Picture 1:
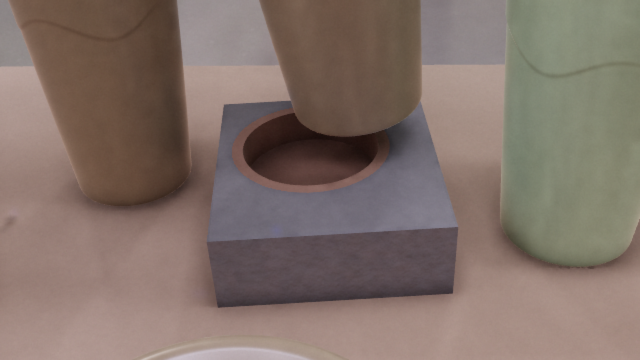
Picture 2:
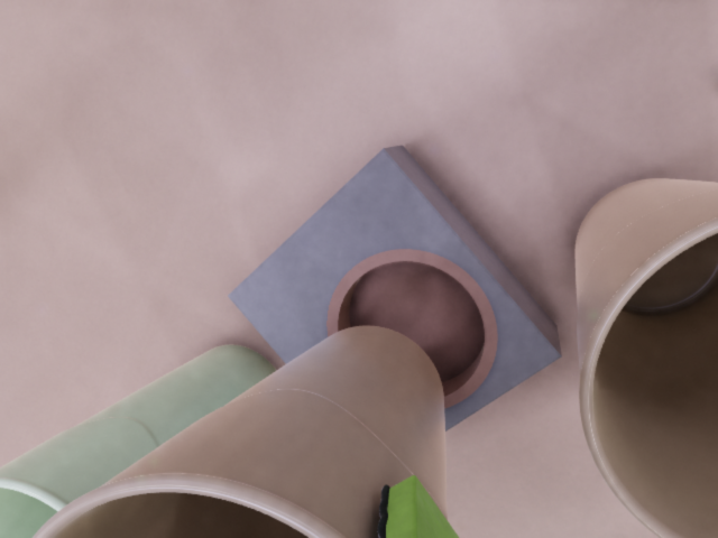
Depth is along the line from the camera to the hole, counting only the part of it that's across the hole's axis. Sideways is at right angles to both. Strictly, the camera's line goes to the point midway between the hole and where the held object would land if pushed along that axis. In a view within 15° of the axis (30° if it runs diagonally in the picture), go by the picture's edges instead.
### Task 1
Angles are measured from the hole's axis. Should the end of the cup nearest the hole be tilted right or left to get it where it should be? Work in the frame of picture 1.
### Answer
left

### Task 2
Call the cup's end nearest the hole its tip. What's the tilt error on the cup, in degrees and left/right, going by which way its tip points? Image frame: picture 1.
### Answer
7° right

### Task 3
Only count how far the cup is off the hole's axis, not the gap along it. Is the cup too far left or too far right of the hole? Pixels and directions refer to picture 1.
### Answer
right

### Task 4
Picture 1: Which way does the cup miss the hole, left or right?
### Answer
right

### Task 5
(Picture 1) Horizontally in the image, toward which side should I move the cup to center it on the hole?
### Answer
The left.

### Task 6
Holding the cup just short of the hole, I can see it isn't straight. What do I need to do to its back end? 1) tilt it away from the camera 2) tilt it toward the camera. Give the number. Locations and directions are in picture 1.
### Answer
1

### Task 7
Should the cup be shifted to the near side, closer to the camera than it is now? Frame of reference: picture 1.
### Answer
Yes
